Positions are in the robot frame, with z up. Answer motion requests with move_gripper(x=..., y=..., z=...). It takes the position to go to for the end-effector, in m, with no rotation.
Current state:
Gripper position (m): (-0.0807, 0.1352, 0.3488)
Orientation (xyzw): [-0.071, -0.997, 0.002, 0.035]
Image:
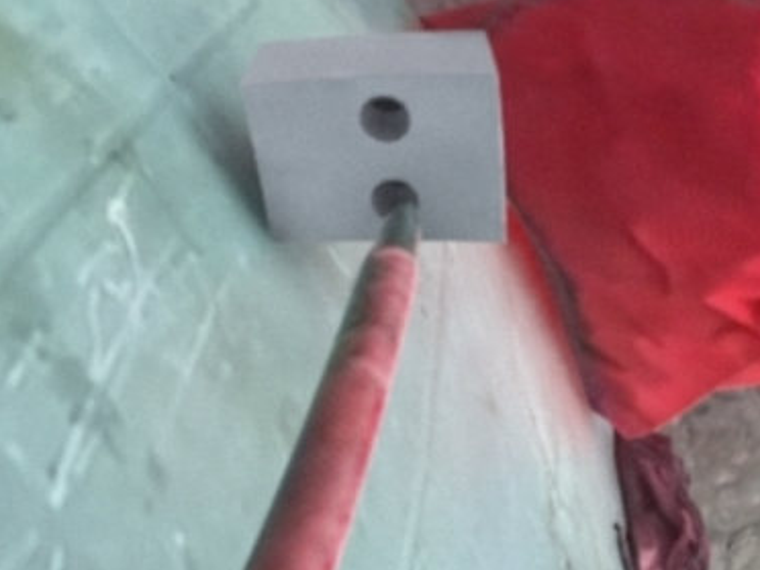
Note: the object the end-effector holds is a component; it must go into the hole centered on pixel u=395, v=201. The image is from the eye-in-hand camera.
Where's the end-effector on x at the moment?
-0.0807
